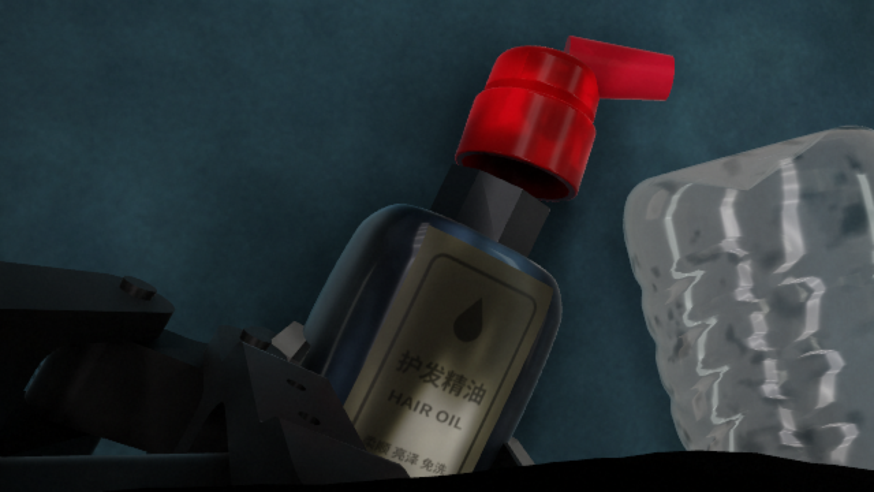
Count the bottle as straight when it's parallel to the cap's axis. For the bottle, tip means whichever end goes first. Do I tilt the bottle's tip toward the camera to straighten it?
No.
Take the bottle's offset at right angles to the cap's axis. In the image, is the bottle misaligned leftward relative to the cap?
Yes
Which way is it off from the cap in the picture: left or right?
Left
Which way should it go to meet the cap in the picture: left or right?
Right
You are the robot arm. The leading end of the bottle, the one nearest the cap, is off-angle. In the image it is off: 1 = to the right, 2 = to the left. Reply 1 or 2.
1
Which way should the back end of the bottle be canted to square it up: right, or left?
It should be canted right.
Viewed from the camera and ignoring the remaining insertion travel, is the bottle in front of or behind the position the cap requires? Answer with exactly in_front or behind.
in_front
